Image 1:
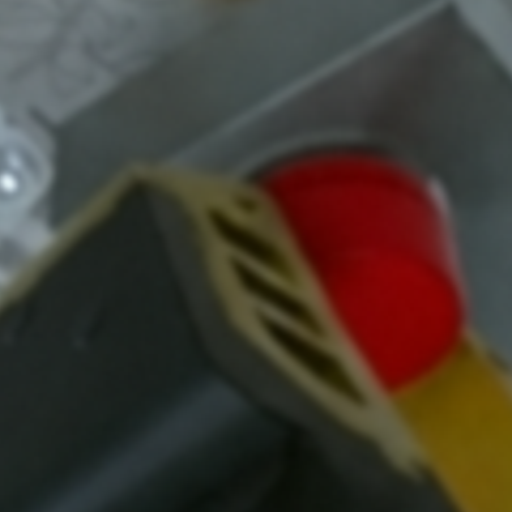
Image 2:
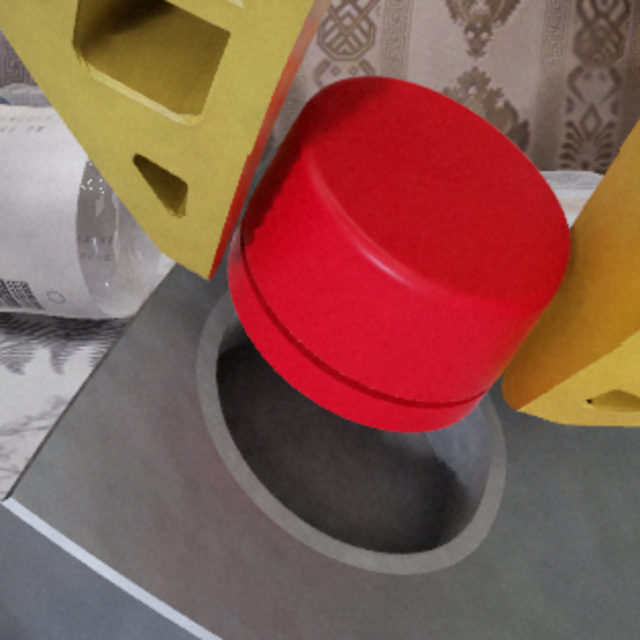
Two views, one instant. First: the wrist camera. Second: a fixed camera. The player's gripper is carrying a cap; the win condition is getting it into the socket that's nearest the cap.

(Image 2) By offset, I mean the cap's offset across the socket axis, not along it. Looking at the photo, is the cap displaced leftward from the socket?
Yes

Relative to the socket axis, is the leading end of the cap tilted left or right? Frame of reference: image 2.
Right

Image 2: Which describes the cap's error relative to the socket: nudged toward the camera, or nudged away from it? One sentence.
It's nudged away from the camera.

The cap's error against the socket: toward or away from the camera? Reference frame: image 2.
Away
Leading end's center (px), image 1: [335, 240]
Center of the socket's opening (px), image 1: [332, 225]
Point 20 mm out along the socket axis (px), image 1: [349, 338]
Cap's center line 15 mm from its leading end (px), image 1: [347, 325]
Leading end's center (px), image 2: [364, 307]
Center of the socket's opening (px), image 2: [361, 409]
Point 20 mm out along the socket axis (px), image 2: [461, 282]
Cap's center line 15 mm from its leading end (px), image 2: [437, 195]
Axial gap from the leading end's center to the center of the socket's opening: 8 mm
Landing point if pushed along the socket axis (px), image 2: [327, 359]
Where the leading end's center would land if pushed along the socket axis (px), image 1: [328, 194]
